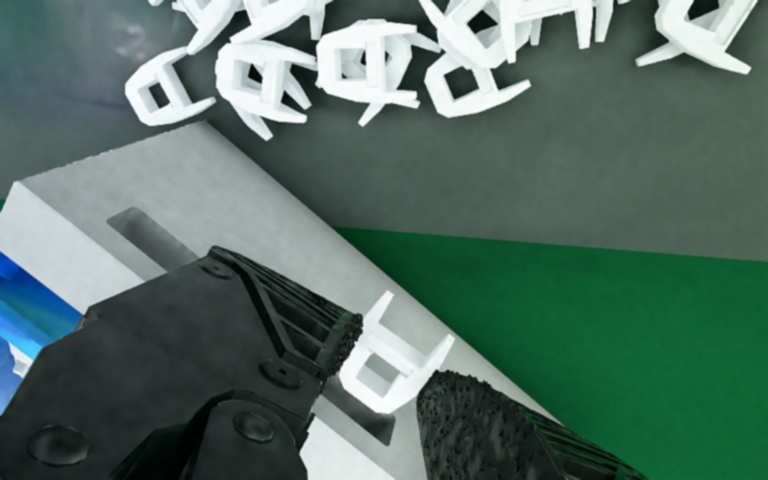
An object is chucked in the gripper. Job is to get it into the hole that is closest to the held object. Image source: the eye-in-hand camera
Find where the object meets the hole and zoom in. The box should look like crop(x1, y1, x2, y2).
crop(260, 210, 530, 480)
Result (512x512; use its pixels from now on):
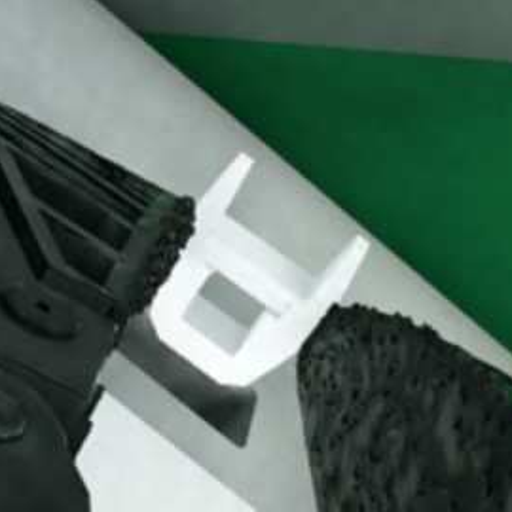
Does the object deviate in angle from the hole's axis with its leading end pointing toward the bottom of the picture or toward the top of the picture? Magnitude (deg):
Down, 11 degrees
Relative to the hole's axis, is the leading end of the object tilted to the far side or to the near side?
Far side
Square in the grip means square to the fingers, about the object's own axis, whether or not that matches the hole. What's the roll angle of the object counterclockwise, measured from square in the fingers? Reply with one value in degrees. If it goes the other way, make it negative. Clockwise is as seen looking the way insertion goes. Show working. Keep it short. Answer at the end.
Across its leading end, its midline runs from [156, 319] to [237, 379]
Square in the fingers, that would run from [153, 325] to [239, 373]
So it's rolled about 11° clockwise
Final answer: -11
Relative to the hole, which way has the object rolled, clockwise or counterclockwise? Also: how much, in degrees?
Clockwise, 9 degrees
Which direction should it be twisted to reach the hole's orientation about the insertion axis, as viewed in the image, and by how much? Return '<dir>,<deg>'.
counterclockwise,9
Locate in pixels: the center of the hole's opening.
[181, 365]
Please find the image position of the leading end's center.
[196, 349]
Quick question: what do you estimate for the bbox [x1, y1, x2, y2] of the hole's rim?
[96, 282, 259, 452]
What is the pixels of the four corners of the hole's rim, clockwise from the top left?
[123, 282], [259, 392], [243, 452], [96, 334]
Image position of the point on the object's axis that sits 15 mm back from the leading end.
[245, 281]
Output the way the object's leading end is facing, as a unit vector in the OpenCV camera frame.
[-0.47, 0.77, 0.43]
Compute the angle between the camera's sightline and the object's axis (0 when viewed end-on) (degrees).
49 degrees
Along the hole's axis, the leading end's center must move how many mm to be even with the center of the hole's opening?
4.3 mm
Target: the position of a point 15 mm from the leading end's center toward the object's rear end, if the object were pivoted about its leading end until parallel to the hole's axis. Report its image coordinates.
[262, 293]
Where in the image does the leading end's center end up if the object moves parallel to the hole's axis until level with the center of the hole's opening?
[179, 364]
